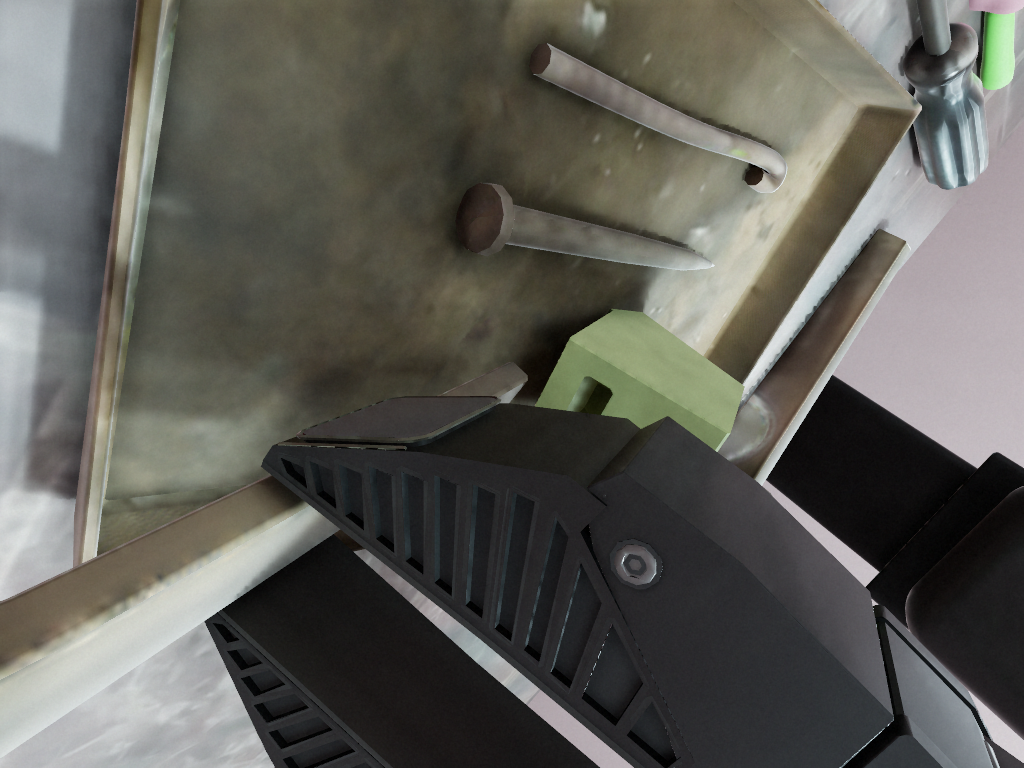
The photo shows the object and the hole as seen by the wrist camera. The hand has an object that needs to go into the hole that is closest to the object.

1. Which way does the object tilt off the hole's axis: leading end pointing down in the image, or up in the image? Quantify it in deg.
2 deg down
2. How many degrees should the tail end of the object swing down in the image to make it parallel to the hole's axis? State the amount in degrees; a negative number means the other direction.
2
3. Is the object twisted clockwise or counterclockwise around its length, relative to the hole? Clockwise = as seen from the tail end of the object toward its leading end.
clockwise
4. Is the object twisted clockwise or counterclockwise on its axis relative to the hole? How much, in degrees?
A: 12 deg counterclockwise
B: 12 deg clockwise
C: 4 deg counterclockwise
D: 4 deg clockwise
B
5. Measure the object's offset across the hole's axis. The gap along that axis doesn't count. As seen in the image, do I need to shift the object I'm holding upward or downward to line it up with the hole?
downward
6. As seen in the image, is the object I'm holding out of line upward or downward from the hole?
upward
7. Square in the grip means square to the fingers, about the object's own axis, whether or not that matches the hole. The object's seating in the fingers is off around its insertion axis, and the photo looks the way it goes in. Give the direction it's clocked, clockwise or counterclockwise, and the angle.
clockwise, 10°
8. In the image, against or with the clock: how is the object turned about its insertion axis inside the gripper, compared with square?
with the clock
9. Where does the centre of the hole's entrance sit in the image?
x=580, y=418
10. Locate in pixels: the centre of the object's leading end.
x=498, y=396
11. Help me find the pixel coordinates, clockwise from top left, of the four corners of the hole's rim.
x=586, y=374, x=614, y=391, x=574, y=461, x=547, y=444
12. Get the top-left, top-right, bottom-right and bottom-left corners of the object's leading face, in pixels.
x=512, y=358, x=531, y=377, x=485, y=432, x=467, y=414
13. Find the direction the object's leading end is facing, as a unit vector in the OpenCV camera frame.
[0.40, -0.23, 0.89]
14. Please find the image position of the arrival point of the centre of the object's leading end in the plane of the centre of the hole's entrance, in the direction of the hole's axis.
x=515, y=385
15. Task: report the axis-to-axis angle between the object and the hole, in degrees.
2
